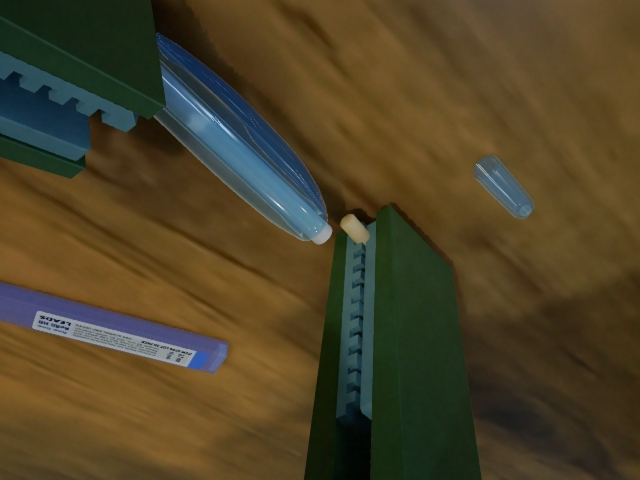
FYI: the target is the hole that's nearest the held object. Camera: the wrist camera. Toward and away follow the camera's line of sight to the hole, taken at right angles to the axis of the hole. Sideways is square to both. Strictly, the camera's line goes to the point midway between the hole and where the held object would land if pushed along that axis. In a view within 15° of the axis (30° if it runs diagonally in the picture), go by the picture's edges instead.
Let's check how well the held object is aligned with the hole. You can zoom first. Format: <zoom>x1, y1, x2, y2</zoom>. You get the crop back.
<zoom>270, 140, 410, 280</zoom>
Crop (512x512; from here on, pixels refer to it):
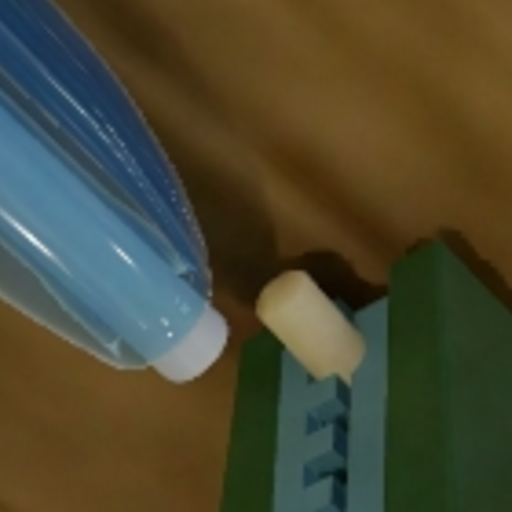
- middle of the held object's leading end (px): [278, 290]
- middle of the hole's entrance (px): [197, 350]
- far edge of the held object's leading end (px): [267, 281]
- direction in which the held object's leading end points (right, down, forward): [-0.62, -0.65, -0.43]

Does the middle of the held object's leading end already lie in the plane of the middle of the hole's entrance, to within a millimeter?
no
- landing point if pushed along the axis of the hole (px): [212, 227]
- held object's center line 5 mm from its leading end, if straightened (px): [333, 343]

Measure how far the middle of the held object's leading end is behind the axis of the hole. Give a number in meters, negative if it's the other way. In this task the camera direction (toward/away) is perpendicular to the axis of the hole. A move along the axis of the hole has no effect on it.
+0.0079

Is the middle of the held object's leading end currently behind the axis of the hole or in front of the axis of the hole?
behind

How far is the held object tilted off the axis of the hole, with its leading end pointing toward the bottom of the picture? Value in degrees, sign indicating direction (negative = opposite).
-3.6

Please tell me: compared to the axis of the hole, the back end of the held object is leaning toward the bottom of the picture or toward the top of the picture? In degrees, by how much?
down, 3.6 deg

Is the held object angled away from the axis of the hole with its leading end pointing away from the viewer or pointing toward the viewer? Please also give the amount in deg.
away, 4.2 deg
